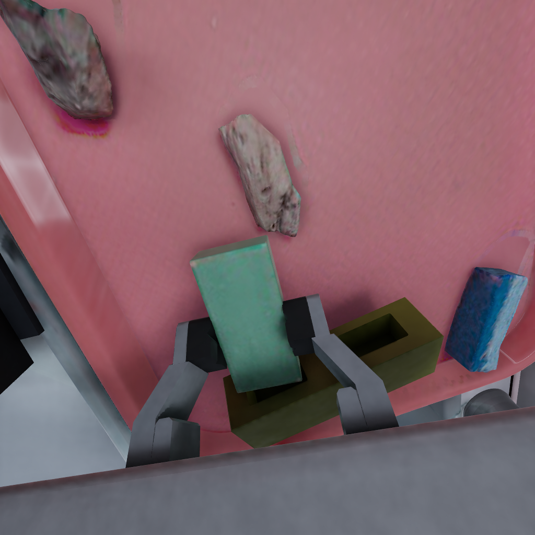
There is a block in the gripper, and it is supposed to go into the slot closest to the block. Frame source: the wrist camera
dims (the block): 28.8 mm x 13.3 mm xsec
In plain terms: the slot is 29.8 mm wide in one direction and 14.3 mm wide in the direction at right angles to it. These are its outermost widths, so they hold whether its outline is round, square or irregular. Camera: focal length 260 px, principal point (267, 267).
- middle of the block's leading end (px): (269, 376)
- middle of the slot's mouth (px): (274, 379)
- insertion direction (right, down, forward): [0.30, 0.70, 0.65]
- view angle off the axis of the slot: 28.4°
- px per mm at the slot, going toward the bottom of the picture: 2.1
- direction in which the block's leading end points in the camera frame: [0.24, 0.92, 0.32]
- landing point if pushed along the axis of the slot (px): (275, 385)
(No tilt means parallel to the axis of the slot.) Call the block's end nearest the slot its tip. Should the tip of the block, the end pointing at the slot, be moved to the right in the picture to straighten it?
Yes
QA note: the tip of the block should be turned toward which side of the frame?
Right
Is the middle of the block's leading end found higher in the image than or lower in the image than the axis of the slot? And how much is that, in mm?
lower, 3.3 mm
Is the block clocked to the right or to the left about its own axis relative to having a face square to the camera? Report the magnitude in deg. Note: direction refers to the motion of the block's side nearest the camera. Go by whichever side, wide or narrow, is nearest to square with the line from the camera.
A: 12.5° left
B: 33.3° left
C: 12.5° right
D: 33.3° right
A
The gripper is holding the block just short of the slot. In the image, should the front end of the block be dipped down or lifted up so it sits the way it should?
up
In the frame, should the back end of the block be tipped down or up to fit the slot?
down
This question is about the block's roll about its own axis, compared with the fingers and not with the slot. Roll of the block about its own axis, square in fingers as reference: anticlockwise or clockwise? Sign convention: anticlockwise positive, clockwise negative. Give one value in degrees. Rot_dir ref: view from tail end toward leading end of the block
0.8
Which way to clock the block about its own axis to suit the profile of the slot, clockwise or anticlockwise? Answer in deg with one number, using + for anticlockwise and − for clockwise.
10.7
